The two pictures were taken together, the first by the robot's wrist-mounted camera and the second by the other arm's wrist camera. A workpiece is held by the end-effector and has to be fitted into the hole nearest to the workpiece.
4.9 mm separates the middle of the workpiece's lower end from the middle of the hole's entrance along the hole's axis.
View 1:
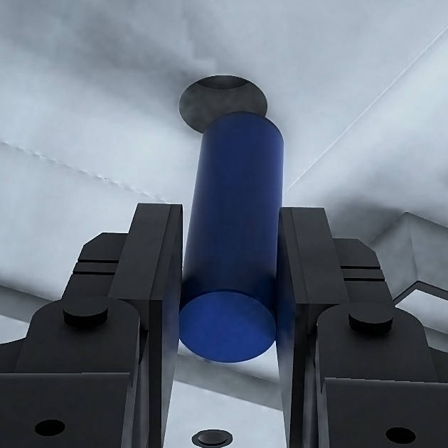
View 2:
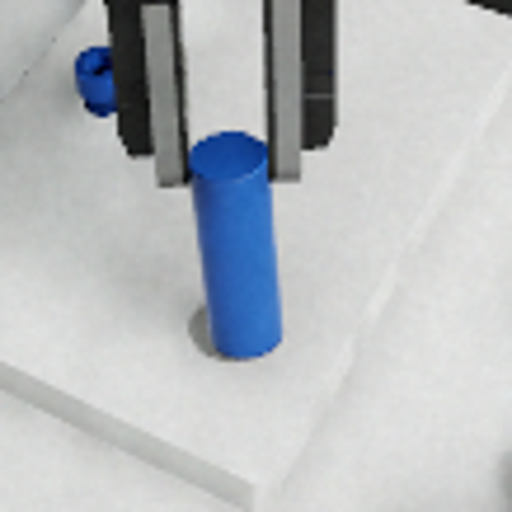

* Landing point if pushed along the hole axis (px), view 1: (242, 125)

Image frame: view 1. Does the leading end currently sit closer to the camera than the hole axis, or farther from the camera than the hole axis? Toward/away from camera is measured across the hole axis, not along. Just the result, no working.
Farther

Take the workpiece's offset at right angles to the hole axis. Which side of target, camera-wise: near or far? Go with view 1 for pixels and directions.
Far.

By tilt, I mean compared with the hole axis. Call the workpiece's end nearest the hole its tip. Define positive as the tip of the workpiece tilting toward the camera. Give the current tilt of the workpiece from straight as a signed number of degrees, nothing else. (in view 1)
-12

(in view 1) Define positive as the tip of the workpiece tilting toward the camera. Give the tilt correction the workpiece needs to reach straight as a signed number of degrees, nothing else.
12
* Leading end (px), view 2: (246, 334)
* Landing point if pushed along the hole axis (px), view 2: (246, 347)
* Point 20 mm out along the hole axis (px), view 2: (228, 274)
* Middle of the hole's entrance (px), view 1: (223, 107)
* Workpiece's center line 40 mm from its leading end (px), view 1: (229, 287)

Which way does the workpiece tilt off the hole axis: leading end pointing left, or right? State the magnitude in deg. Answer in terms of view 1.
Right, 4°

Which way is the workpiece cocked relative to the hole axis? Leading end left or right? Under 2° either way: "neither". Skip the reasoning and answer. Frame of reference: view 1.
Right
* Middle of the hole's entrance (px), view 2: (228, 328)
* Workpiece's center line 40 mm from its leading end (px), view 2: (231, 191)
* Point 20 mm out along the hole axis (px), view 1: (224, 186)
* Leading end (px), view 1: (242, 144)
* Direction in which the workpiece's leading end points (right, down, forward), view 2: [0.09, 0.77, 0.63]

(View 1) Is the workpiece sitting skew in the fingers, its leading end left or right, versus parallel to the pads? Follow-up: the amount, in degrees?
Right, 3°
